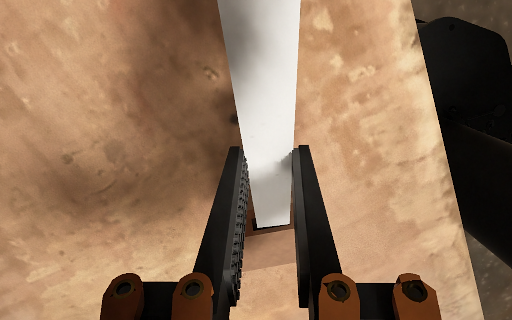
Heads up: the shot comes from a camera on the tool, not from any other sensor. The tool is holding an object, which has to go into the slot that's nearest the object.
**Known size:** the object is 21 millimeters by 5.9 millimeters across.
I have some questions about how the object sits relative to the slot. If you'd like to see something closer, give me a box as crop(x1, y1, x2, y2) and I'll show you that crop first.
crop(230, 100, 370, 240)
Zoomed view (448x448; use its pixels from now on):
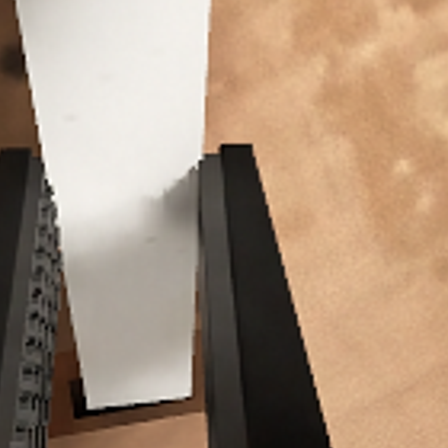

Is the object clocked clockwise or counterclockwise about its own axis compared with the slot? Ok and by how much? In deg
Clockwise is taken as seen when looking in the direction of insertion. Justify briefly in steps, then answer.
Across its leading end, its midline runs from (86, 395) to (188, 383)
Matched to the slot, that would run from (86, 398) to (187, 380)
So it's rolled about 4° clockwise
Final answer: 4° clockwise

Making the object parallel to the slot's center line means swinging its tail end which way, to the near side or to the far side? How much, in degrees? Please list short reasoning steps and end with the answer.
Leading end at (137, 389)
50 mm back along its center line: (130, 278)
If it were straight, that would be at (122, 222)
The difference has a component of 51.3 px to the near side
At about 4.39 px/mm, that's 51.3 / 4.39 = 11.7 mm
Its tail end leans asin(11.7 / 50) = 14° that way, so its leading end points to the far side
Final answer: 14° to the far side

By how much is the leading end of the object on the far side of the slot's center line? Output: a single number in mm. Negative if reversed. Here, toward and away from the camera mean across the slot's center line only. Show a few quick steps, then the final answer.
Leading end at (137, 389), slot at (130, 389)
Gap along the axis ≈ 3.9 mm
Pushed straight in, it lands at (138, 400)
Its miss has a component of 11.4 px to the near side
Scale that way ≈ 4.02 px/mm
Offset = 11.4 / 4.02 = 2.8 mm
Final answer: -2.8

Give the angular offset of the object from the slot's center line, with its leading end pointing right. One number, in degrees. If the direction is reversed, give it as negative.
0

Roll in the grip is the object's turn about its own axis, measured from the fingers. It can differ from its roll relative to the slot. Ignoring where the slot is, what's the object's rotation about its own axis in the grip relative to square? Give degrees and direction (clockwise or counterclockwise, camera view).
7° counterclockwise
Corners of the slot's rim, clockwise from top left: (67, 380), (183, 360), (193, 398), (74, 419)
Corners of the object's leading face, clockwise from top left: (85, 382), (185, 369), (190, 396), (88, 409)
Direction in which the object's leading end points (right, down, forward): [0.07, 0.52, 0.85]
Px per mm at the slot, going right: 4.8
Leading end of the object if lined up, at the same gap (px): (129, 378)
